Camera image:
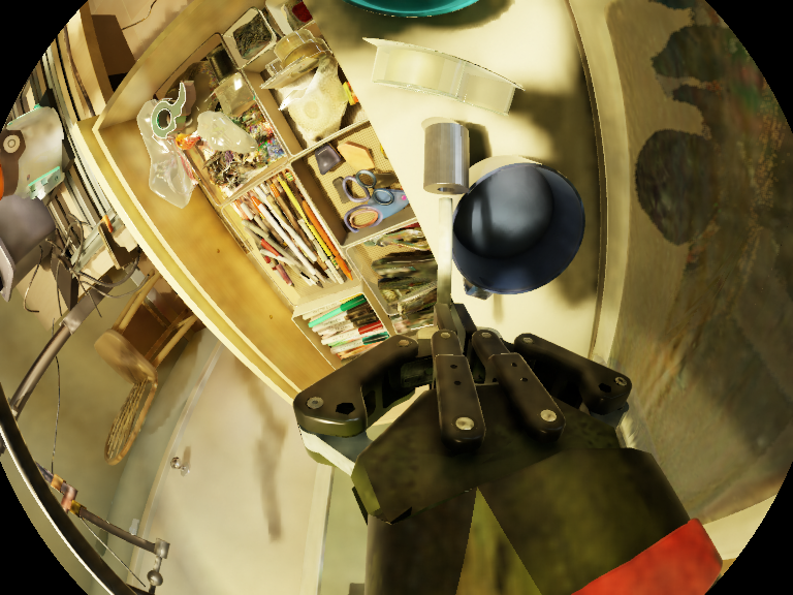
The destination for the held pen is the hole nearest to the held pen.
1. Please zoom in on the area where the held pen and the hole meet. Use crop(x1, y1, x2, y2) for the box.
crop(410, 140, 520, 250)
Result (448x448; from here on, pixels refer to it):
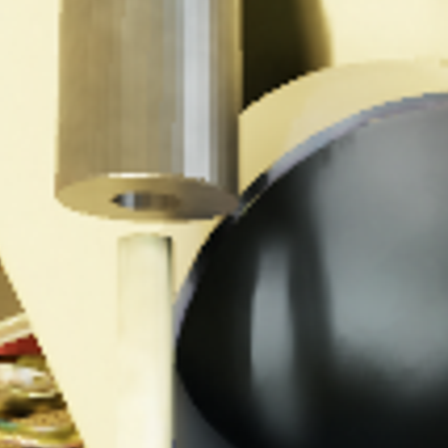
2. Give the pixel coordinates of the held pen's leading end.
(144, 237)
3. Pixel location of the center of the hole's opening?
(147, 201)
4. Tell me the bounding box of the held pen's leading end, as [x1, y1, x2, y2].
[116, 232, 173, 242]
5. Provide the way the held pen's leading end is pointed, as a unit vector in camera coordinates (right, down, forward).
[0.01, -0.99, -0.15]
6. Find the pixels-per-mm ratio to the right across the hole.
6.8
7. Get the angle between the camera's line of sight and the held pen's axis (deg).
79
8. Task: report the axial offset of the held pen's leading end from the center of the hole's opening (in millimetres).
7
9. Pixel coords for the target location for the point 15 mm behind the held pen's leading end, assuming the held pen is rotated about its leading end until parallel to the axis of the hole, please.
(141, 343)
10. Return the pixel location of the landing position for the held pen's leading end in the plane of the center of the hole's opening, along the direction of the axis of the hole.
(146, 186)
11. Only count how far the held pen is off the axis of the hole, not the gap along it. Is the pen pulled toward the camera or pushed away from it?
pulled
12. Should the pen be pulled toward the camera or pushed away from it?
pushed
